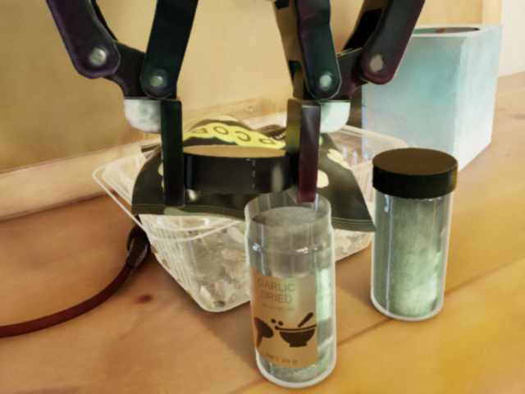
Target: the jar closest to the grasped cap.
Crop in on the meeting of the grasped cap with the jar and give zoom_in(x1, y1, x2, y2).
zoom_in(40, 104, 330, 394)
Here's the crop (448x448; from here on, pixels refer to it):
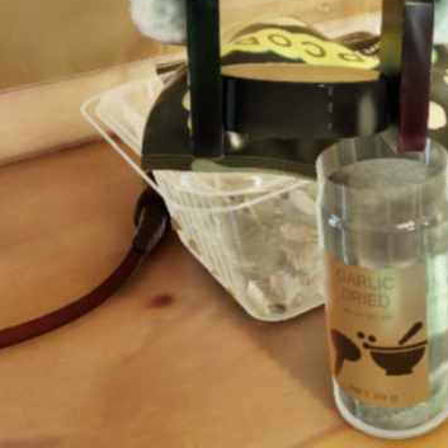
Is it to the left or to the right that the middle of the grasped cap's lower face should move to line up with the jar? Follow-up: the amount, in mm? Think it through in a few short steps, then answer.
Lower end at (300,122), jar at (383,184)
Gap along the axis ≈ 31.2 mm
Pushed straight on, it lands at (312,229)
Its miss has a component of 75.0 px to the left
Scale that way ≈ 3.51 px/mm
Offset = 75.0 / 3.51 = 21.4 mm
So: Right, 21.4 mm
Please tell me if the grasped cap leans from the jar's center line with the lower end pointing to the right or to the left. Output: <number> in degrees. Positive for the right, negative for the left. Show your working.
Lower end at (300,122)
10 mm back along its center line: (301,83)
If it were straight, that would be at (297,85)
The difference has a component of 4.7 px to the right
At about 4.01 px/mm, that's 4.7 / 4.01 = 1.2 mm
Its back end leans asin(1.2 / 10) = 7° that way, so its lower end points to the left
So: -7
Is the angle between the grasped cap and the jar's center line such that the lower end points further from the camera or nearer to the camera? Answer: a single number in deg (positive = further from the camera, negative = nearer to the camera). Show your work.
If it were straight, the grasped cap would be seen about 68° from end-on
It's seen about 80° from end-on
Its back end leans 80 - 68 = 12° further from the camera, so its lower end points nearer to the camera
So: -12
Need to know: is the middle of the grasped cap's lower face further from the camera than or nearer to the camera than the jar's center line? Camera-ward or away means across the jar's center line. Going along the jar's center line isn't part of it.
Nearer
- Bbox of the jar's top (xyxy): [322, 158, 445, 214]
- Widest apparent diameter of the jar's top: 123 px
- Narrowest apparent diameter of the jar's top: 56 px
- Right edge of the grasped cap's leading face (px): (388,125)
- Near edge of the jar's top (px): (389,214)
